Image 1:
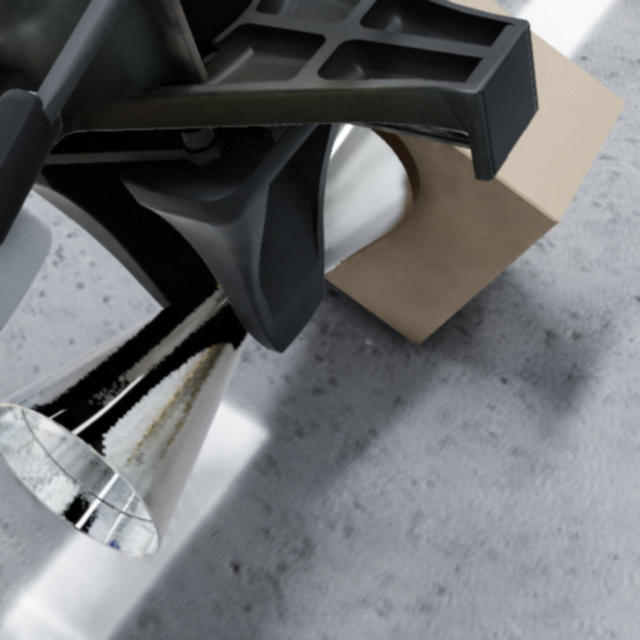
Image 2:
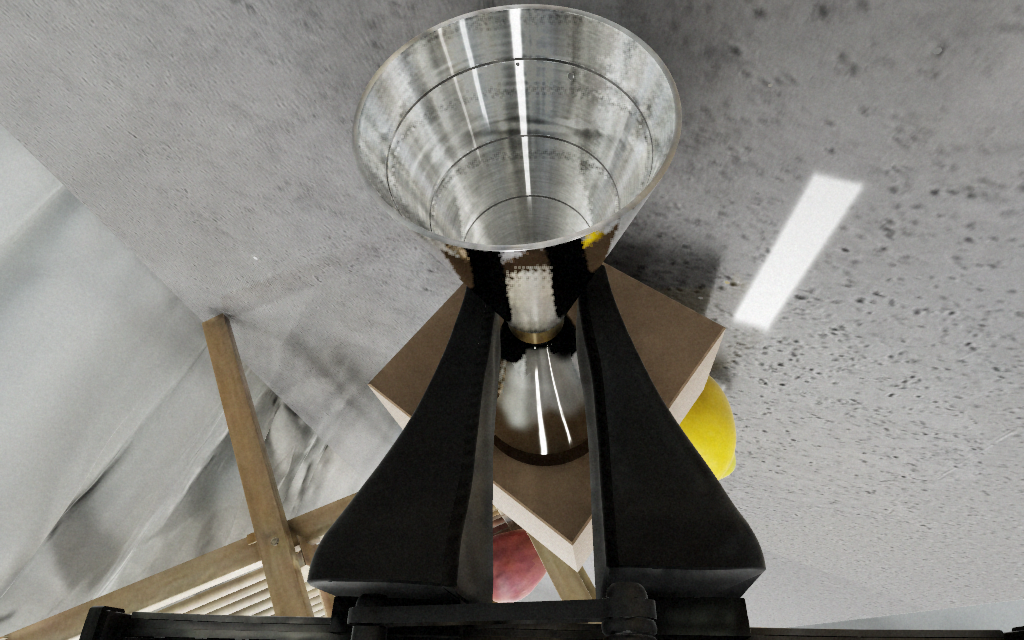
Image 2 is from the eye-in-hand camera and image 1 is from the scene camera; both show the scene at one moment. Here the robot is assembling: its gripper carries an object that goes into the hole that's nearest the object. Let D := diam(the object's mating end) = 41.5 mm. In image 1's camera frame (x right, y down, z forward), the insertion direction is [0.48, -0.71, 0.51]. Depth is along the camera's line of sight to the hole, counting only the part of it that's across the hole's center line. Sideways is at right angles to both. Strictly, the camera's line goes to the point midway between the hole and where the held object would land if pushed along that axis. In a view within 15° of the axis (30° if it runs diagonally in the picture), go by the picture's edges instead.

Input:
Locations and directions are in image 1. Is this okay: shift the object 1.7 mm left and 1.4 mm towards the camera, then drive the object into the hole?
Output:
Not yet. Swing the object's back end 4° right, pivoting on its leading end. Then make that move, and push it straight in.
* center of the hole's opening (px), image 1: x=347, y=161
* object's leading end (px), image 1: x=345, y=175
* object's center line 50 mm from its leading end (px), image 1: x=239, y=294
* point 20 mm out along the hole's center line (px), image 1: x=311, y=211
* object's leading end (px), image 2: x=543, y=388
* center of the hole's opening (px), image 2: x=545, y=398
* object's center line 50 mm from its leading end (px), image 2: x=535, y=314
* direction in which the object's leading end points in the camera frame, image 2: [0.09, 0.45, 0.89]
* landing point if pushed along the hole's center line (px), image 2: x=544, y=392
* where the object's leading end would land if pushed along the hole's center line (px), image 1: x=350, y=168
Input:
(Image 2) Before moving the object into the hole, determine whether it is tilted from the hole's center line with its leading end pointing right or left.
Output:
left
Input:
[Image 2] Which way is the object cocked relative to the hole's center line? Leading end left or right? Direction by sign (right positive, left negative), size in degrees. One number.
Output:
-2
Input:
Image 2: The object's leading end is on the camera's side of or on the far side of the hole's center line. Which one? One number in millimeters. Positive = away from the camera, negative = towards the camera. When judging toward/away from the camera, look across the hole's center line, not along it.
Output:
+2.1
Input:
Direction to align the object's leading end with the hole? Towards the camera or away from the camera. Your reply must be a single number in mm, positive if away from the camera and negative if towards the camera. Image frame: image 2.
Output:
-2.1
